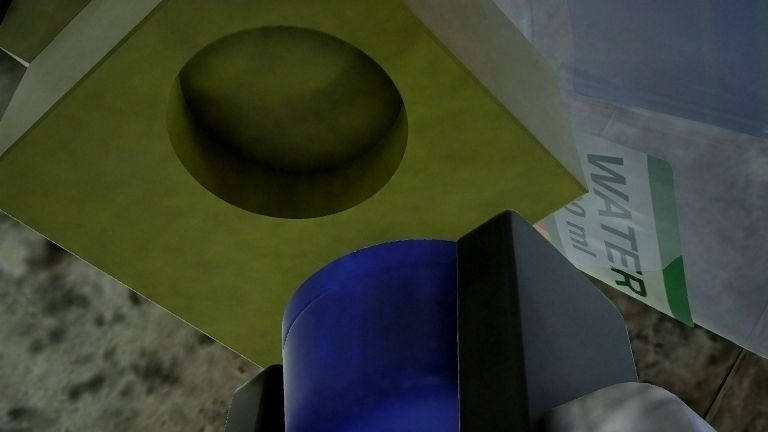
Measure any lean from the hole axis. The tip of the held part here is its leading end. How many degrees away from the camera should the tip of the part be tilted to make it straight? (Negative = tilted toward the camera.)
2°

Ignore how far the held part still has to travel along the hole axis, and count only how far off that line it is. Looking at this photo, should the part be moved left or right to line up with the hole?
It should be moved left.

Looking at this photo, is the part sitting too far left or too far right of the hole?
It's sitting too far right.

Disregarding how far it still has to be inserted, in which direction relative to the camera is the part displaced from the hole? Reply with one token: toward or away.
away

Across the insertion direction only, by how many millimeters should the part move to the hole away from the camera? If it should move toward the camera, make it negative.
-8.7 mm

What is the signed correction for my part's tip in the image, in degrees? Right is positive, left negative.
4°
